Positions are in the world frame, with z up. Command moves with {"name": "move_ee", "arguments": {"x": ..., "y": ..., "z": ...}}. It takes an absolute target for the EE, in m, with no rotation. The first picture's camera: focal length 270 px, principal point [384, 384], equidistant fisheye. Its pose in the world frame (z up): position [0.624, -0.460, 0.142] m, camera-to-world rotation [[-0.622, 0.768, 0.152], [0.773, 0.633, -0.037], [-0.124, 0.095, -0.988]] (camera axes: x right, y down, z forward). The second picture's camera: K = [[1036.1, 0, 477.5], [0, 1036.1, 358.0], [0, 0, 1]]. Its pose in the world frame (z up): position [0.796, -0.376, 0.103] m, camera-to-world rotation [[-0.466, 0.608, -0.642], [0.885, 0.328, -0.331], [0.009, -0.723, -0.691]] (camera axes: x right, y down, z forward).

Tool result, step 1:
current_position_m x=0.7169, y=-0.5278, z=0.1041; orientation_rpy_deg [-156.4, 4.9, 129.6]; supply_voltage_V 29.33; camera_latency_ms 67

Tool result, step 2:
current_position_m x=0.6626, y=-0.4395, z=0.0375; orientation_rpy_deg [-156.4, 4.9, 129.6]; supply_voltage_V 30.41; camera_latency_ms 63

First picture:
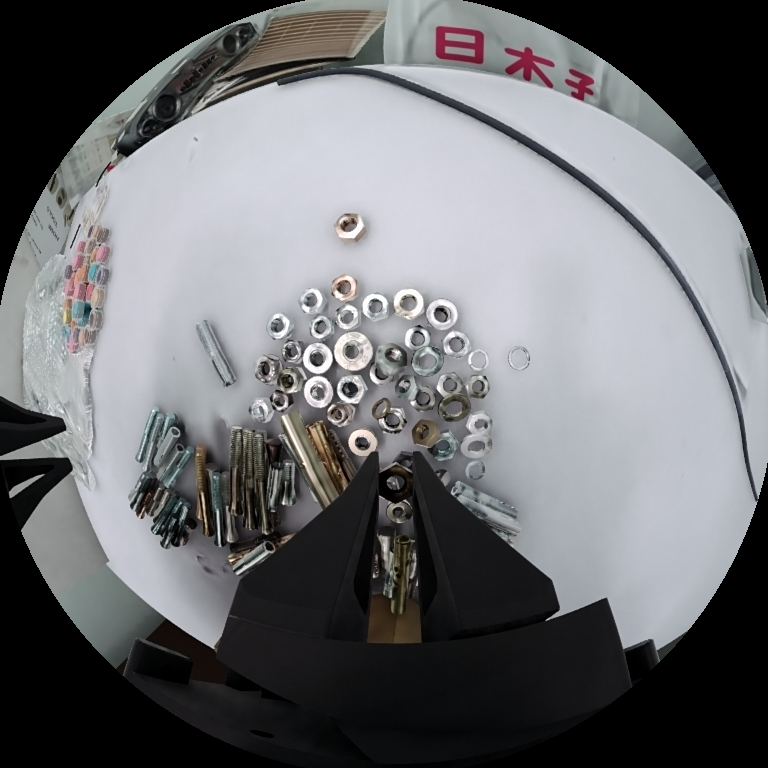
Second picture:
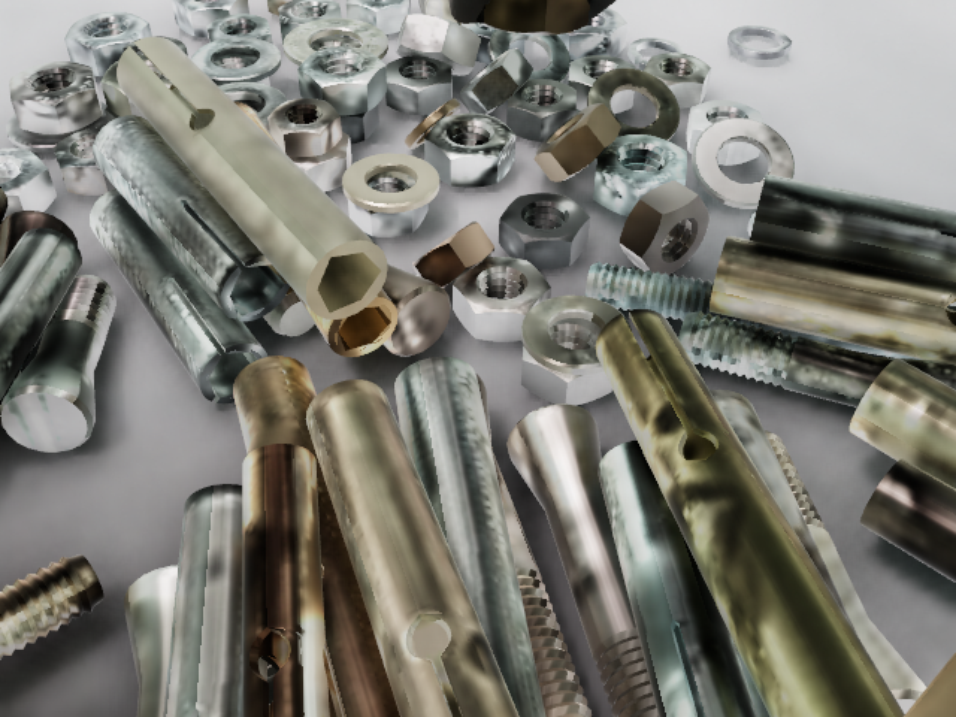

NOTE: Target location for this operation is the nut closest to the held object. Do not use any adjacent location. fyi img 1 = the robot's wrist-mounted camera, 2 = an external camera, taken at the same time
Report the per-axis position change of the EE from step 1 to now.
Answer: x=-0.0543, y=0.0883, z=-0.0666
